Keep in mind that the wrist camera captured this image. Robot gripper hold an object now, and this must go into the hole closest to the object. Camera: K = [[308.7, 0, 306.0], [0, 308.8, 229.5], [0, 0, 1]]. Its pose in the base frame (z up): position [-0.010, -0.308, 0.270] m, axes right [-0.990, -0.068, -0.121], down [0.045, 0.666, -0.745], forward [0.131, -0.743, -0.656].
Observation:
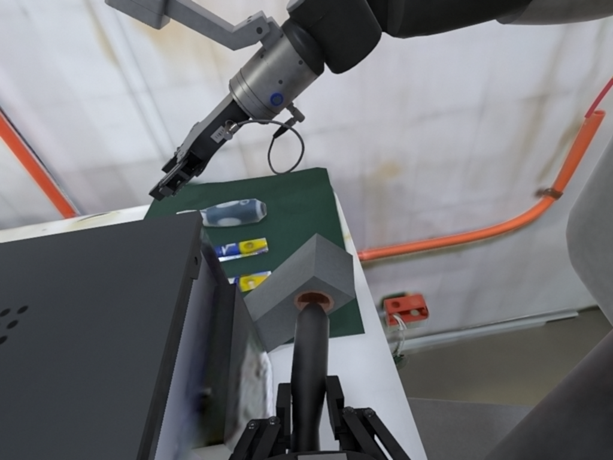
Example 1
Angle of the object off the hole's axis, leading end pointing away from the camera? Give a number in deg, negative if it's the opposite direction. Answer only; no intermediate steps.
0

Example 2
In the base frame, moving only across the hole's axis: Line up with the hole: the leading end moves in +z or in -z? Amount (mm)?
+z, 5 mm

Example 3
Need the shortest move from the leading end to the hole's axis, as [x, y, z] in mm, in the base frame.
[-0.8, 0.0, 5.4]

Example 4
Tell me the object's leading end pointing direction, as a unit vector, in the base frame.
[0.00, -1.00, 0.00]

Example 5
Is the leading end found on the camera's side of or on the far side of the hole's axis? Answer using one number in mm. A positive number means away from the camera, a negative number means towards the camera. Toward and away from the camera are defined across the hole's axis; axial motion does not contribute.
5

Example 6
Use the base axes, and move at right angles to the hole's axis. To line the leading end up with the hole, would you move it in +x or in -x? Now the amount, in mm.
-x, 1 mm

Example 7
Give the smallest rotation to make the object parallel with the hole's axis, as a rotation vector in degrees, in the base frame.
[0, 0, 0]

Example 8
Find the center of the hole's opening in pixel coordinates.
(313, 302)

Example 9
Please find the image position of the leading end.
(313, 308)

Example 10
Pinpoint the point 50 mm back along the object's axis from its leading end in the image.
(309, 376)

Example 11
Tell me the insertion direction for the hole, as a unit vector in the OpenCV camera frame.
[0.07, -0.67, 0.74]

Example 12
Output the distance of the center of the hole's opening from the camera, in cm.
23.3 cm

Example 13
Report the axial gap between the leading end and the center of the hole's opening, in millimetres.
1 mm

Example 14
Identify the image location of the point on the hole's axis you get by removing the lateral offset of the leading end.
(313, 304)

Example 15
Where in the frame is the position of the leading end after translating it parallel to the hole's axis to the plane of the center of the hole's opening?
(313, 306)

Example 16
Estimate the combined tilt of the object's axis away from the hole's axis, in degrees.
0°
